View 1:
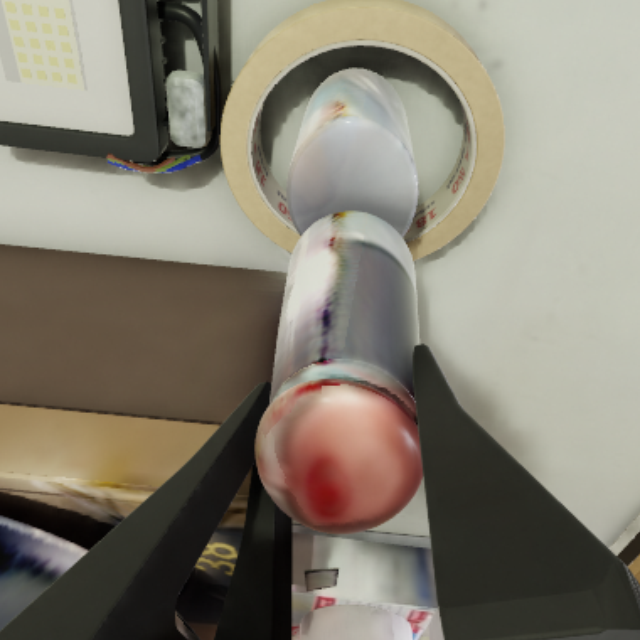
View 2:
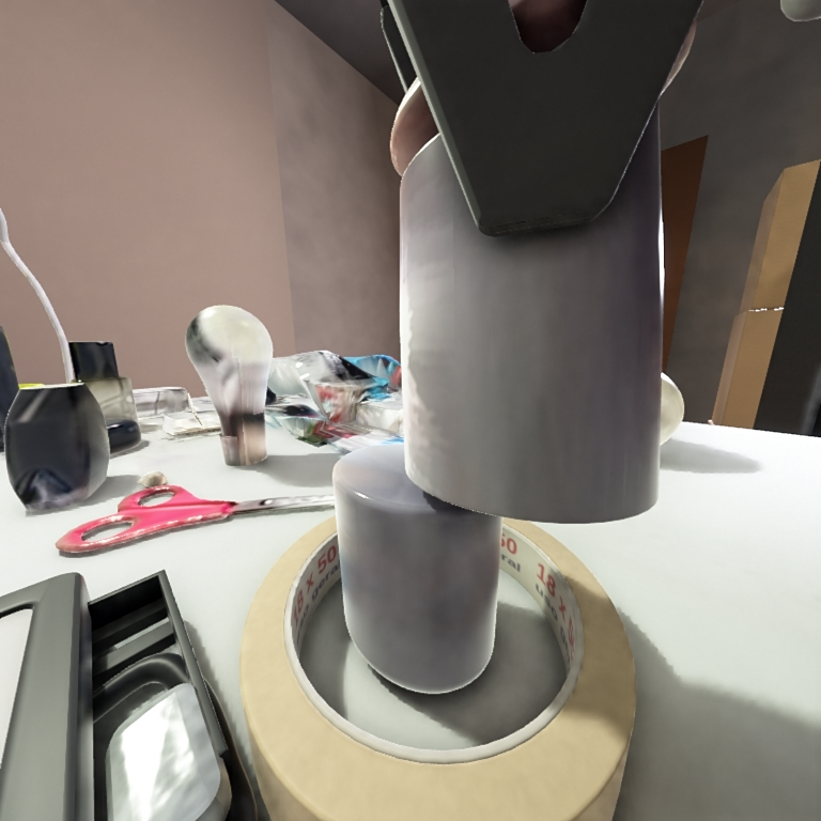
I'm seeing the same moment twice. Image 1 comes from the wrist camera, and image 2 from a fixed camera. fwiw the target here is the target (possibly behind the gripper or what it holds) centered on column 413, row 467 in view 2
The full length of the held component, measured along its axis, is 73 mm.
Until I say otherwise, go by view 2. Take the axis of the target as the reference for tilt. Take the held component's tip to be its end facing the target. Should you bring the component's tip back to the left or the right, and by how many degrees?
The left, 4°
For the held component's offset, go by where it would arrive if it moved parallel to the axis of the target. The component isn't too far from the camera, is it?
No, it isn't.
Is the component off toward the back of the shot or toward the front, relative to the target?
Toward the front
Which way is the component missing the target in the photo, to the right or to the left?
It's missing it to the right.
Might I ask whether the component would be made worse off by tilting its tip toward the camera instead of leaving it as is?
Yes
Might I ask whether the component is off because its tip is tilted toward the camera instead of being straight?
Yes
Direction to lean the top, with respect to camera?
Toward the camera.
